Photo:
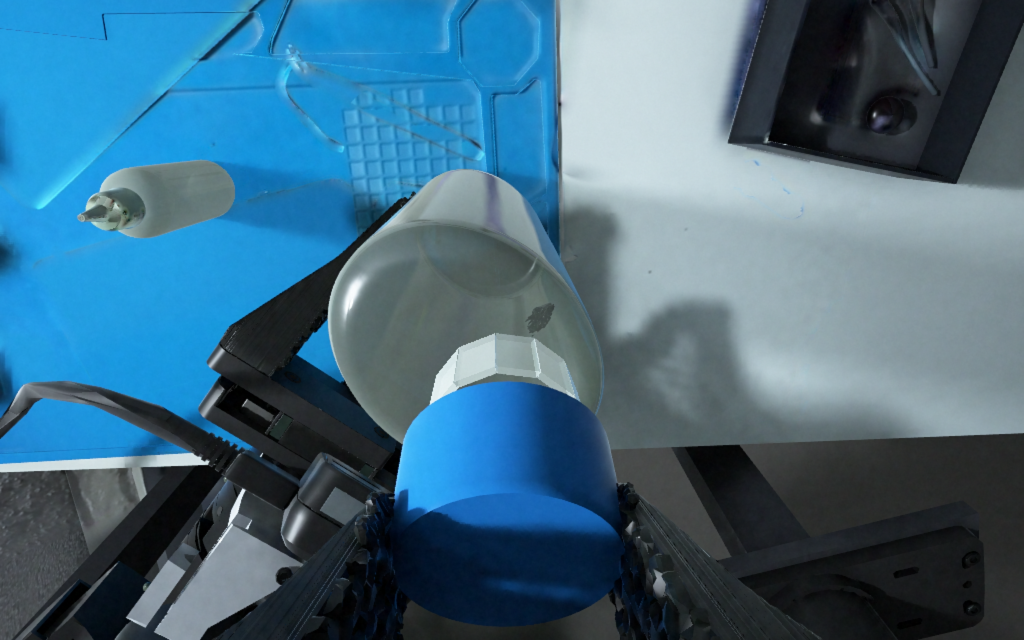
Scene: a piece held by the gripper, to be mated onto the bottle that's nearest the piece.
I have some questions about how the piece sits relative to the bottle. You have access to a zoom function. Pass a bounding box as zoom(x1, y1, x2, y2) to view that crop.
zoom(290, 300, 630, 640)
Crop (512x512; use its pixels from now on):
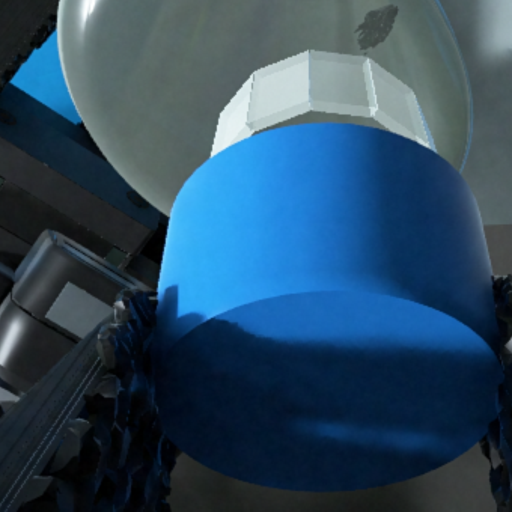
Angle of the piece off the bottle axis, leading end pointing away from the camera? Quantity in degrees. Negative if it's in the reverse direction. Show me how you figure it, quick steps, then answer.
Leading end at (325, 239)
20 mm back along its center line: (328, 389)
If it were straight, that would be at (329, 349)
The difference has a component of 45.7 px away from the camera
At about 8.0 px/mm, that's 45.7 / 8.0 = 5.7 mm
Its rear end leans asin(5.7 / 20) = 17° that way, so its leading end points towards the camera
Final answer: -17
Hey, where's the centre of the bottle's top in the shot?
(325, 215)
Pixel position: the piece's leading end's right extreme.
(481, 234)
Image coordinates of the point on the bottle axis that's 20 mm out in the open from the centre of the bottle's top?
(329, 313)
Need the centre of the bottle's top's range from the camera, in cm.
11.4 cm
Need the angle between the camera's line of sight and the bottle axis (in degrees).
31°
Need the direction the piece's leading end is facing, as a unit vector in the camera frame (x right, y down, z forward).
[-0.02, -0.58, 0.81]
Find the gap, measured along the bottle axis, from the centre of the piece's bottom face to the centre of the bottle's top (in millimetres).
6.2 mm
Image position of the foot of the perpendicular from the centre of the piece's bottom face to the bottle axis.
(327, 241)
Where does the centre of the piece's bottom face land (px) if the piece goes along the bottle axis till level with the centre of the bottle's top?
(324, 213)
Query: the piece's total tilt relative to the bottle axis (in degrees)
17°
